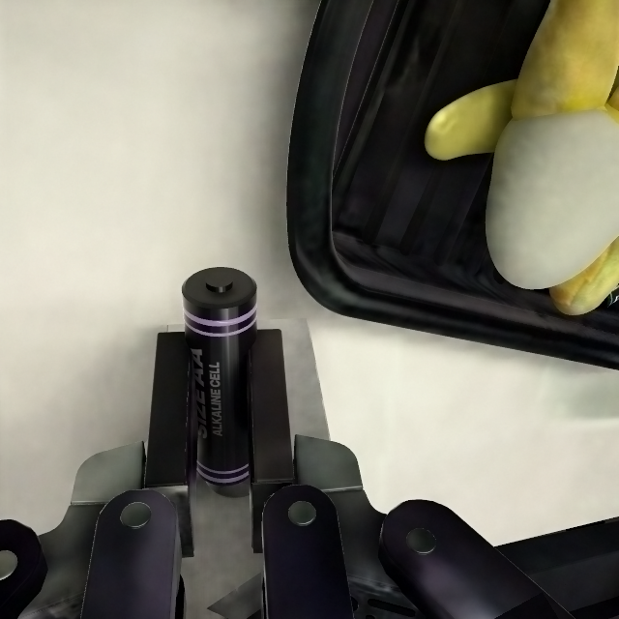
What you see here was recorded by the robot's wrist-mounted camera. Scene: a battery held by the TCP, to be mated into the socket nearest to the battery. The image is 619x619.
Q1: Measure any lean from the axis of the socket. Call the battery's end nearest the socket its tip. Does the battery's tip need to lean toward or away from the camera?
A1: It needs to lean away from the camera.
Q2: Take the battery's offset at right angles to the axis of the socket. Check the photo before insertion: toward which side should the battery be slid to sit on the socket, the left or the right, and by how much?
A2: The right, 2.2 mm
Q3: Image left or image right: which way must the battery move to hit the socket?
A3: Image right
